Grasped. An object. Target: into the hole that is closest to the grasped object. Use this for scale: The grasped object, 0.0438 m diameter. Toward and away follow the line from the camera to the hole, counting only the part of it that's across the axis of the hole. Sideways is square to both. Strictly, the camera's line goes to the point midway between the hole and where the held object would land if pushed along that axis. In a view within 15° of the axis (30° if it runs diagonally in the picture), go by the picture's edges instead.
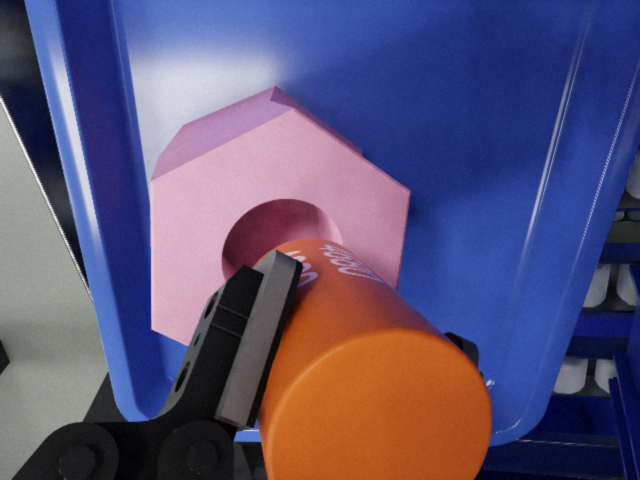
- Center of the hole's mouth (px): (284, 259)
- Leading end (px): (307, 304)
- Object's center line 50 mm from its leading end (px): (348, 378)
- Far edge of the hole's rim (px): (310, 307)
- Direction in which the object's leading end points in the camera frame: [-0.21, -0.22, 0.95]
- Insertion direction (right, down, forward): [-0.24, -0.30, 0.92]
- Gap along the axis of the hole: 25.1 mm
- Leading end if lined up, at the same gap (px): (298, 285)
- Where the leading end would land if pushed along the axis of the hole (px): (292, 275)

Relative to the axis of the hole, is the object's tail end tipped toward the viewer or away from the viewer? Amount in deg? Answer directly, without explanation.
Toward, 5°

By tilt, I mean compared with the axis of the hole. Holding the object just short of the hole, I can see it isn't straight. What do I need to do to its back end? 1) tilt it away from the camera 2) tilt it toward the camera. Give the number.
1

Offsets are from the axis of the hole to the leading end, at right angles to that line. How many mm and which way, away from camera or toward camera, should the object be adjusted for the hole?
7.3 mm toward the camera.
